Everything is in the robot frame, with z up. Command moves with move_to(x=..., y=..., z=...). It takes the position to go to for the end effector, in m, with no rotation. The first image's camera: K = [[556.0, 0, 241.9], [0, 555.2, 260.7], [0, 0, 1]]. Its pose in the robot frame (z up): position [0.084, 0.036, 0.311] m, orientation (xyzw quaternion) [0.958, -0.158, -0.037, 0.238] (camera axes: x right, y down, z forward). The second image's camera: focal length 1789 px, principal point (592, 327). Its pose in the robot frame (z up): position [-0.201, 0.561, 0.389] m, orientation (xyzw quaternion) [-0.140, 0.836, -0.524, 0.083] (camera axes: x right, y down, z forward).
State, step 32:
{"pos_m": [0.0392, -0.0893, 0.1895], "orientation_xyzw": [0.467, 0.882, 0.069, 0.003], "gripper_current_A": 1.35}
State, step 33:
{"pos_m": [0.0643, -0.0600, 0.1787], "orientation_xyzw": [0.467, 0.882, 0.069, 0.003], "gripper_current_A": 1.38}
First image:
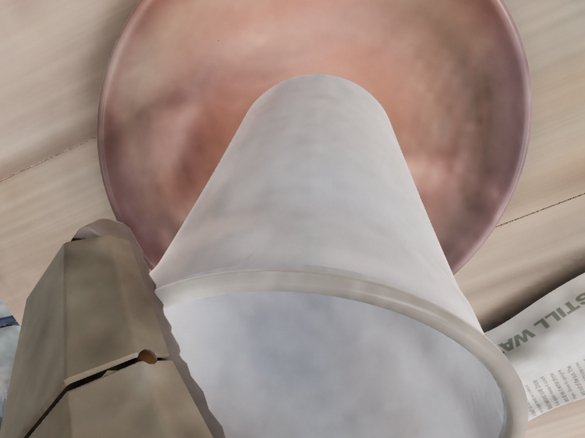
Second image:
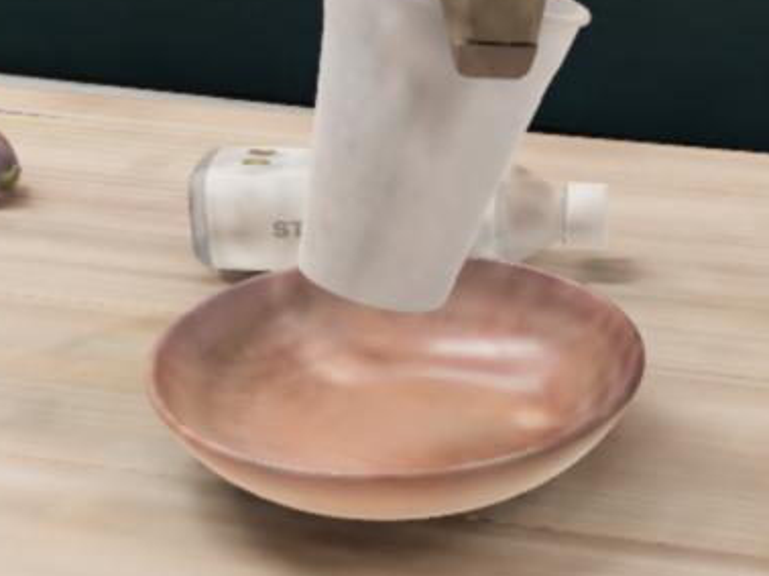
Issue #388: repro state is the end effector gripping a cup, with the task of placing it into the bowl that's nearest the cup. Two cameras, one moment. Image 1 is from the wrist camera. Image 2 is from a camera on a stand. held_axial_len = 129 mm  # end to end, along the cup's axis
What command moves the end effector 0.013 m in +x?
move_to(x=0.0773, y=-0.0600, z=0.1787)

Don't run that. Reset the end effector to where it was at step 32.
move_to(x=0.0392, y=-0.0893, z=0.1895)
